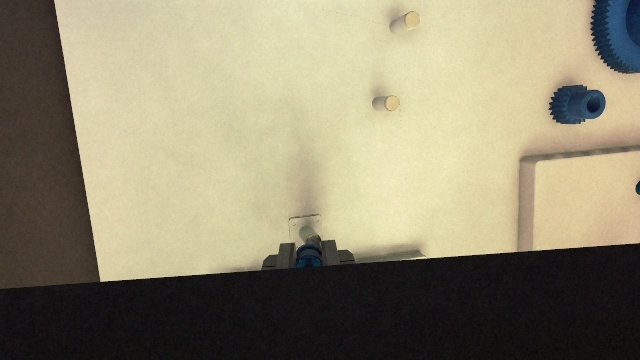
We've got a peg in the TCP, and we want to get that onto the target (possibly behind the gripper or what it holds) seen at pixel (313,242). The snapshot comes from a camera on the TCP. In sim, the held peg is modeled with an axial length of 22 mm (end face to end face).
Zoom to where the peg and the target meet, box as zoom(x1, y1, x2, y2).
zoom(260, 200, 360, 300)
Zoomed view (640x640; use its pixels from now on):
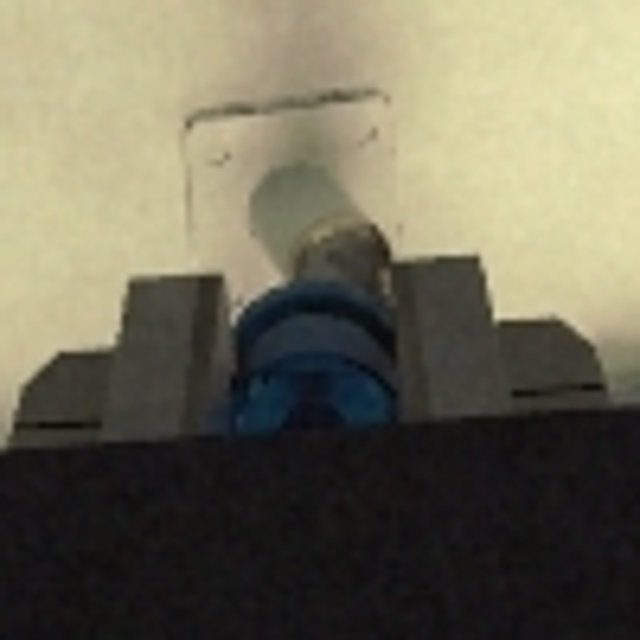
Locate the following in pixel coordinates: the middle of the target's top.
[342, 270]
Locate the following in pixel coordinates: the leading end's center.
[316, 363]
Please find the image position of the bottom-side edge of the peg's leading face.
[317, 452]
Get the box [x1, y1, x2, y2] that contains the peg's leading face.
[222, 276, 410, 450]
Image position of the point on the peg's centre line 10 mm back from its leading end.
[315, 415]
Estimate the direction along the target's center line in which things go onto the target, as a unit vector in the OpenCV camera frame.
[-0.24, -0.16, 0.96]
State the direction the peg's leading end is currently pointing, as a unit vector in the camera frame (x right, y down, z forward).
[-0.02, -0.19, 0.98]
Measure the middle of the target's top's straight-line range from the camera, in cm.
20.2 cm
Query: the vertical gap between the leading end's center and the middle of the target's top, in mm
3 mm
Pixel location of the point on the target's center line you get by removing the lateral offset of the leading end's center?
[352, 283]
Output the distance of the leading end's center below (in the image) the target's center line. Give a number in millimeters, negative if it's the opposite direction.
6
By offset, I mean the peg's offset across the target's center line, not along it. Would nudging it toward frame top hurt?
No
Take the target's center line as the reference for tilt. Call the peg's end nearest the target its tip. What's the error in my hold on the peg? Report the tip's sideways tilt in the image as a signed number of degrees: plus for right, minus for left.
13.0°
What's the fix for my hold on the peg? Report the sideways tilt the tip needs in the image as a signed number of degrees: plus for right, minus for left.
-13.0°
